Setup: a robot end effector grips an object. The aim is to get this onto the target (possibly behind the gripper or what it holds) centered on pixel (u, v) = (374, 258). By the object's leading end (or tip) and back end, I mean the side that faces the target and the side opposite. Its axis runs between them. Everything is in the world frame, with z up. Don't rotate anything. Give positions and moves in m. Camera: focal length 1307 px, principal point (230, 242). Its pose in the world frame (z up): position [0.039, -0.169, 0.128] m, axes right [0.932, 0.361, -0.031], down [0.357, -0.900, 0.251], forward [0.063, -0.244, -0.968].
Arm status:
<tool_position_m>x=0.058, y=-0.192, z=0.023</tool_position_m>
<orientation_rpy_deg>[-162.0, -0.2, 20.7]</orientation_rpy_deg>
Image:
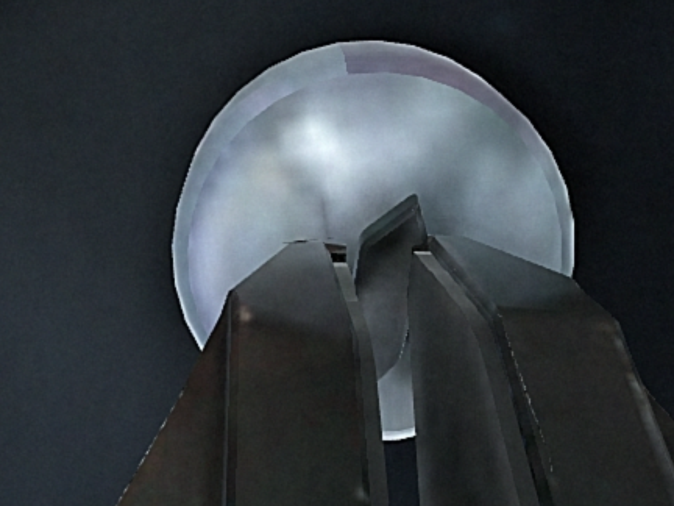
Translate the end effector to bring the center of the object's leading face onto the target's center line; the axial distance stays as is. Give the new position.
x=0.058, y=-0.192, z=0.023
